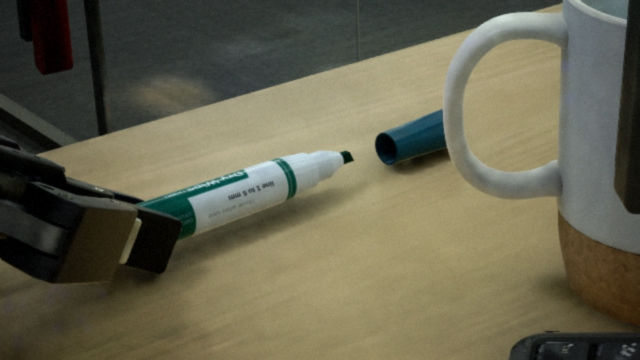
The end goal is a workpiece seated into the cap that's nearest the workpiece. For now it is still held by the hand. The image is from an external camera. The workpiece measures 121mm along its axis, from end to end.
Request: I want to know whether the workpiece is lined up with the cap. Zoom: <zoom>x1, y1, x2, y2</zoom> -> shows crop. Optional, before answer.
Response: <zoom>300, 100, 440, 240</zoom>
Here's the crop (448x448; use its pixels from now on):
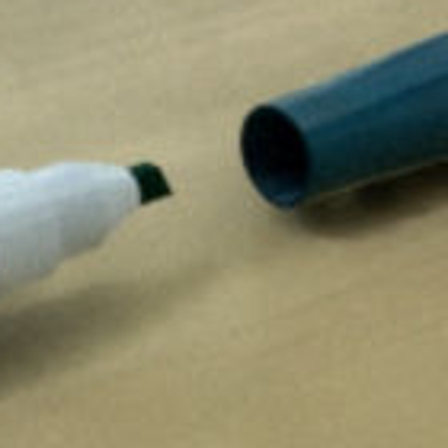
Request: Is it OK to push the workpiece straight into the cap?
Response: Yes. It's lined up and straight, so push it straight in.
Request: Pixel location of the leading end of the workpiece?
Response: (167, 181)
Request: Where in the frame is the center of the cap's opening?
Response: (276, 156)
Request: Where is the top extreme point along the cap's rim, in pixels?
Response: (259, 110)
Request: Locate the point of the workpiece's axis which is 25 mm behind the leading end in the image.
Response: (21, 233)
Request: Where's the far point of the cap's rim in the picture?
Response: (247, 166)
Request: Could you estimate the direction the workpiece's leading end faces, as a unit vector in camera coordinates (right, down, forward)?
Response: [0.76, -0.27, 0.60]
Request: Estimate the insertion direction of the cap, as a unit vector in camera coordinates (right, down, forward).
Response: [0.76, -0.27, 0.59]
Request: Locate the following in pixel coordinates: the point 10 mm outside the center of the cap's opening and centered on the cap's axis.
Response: (220, 176)
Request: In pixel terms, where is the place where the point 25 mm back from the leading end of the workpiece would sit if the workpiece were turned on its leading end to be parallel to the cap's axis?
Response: (21, 234)
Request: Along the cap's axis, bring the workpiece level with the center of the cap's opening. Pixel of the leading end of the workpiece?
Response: (276, 143)
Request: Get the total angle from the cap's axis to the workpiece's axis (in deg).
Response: 0°
